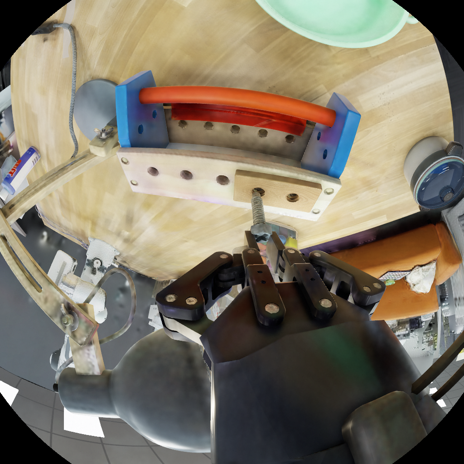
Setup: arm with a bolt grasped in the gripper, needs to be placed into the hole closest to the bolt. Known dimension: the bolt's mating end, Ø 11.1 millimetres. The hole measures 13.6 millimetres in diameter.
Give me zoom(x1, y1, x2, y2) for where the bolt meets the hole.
zoom(200, 160, 300, 260)
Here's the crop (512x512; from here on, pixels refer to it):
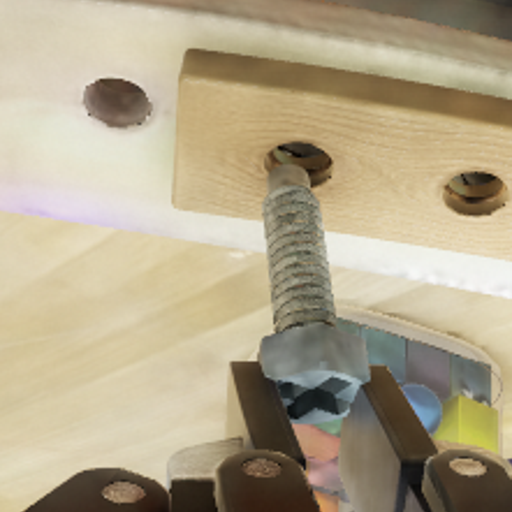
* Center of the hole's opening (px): [299, 166]
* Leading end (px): [287, 176]
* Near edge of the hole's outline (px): [301, 143]
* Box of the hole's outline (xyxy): [265, 142, 332, 189]
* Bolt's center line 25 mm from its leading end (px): [299, 276]
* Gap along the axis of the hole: 2.4 mm
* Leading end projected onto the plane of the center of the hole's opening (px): [288, 167]
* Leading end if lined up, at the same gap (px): [298, 175]

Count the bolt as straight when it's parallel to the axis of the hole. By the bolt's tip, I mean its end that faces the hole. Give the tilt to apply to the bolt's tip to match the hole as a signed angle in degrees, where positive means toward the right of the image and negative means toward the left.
+10°

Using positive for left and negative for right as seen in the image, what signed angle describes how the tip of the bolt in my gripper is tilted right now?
10°

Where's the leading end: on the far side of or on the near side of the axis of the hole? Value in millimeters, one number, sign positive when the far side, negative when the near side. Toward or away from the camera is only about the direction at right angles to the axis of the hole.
0.7

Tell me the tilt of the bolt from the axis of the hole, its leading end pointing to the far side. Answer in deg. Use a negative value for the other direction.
1
